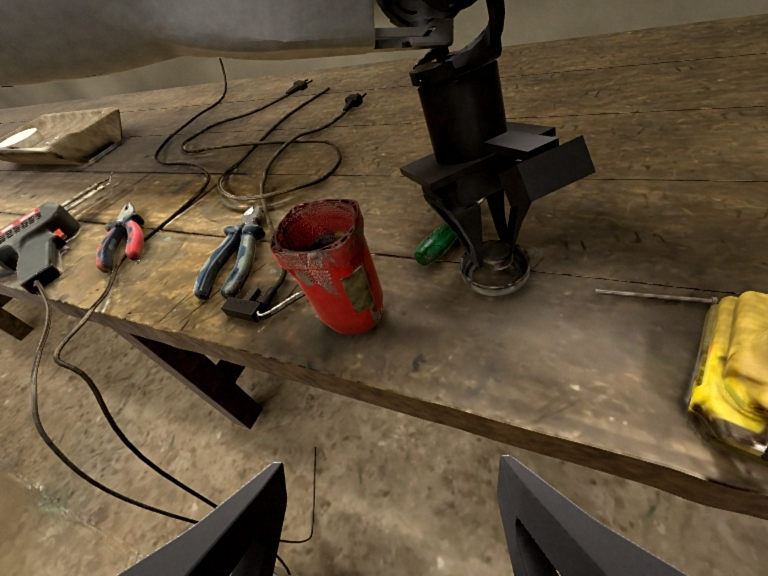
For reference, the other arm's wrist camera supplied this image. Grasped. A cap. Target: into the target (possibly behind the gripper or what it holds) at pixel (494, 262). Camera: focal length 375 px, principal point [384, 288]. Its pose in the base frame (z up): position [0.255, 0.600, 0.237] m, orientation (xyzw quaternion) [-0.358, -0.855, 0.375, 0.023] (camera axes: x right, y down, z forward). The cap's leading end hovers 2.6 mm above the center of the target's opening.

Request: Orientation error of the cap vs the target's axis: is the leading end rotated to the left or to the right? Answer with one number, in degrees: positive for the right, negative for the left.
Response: 3

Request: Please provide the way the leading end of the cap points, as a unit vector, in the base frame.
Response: [0.02, 0.09, -1.00]

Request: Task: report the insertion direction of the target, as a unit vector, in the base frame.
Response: [0.00, 0.00, -1.00]

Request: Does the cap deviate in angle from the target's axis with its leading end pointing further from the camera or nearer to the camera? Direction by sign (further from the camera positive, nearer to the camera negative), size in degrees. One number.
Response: -4

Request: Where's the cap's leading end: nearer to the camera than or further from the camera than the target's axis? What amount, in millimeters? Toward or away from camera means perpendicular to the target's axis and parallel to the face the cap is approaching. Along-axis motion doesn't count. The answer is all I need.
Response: further, 1.1 mm

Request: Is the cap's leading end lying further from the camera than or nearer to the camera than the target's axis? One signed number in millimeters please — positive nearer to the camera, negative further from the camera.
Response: -1.1

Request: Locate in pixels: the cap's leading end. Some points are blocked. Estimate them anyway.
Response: [495, 259]

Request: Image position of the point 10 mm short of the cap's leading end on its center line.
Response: [494, 251]

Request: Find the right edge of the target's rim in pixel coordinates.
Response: [528, 261]

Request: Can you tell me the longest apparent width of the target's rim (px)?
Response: 67 px

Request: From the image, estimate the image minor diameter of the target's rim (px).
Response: 45 px

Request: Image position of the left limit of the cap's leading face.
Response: [477, 260]

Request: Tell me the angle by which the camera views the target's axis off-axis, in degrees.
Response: 45°

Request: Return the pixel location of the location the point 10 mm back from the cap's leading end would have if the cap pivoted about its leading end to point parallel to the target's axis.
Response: [494, 251]
